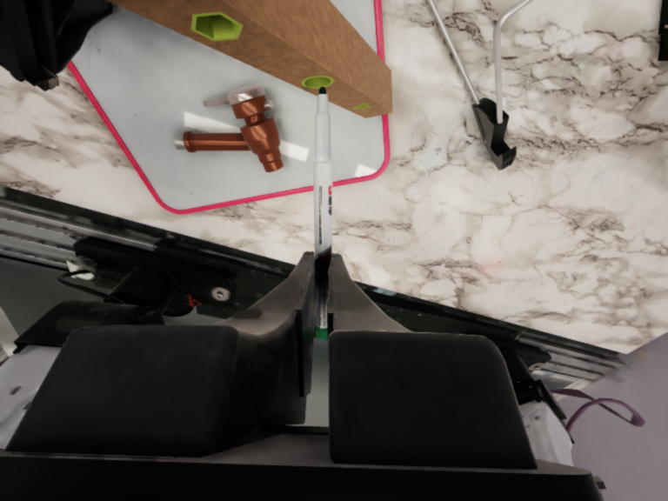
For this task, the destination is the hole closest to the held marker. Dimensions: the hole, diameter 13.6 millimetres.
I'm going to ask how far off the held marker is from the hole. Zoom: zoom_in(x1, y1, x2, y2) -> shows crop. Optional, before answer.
zoom_in(250, 30, 390, 170)
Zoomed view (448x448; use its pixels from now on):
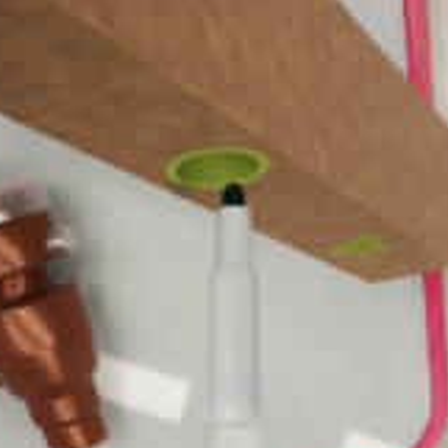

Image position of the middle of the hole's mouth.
(217,169)

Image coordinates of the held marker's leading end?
(233,183)

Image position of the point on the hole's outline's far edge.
(219,184)

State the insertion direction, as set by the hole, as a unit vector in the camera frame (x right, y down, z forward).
[-0.09, -0.96, -0.25]

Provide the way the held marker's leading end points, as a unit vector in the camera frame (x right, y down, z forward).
[0.01, -0.97, -0.24]

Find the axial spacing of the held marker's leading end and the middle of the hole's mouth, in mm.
4.6 mm

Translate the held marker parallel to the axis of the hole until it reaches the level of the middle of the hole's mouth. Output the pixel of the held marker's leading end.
(230,148)

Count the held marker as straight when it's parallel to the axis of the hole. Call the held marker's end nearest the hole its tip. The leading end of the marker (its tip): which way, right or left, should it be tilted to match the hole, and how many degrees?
Left, 5°

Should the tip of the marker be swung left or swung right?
It should be swung left.

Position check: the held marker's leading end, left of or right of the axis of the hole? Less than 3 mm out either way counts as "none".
none

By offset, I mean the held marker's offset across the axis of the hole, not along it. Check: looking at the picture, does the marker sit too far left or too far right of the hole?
Too far right

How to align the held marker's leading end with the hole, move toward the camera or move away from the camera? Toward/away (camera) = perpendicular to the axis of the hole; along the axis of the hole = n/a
Away

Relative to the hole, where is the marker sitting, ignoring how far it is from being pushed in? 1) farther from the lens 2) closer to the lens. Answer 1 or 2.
2
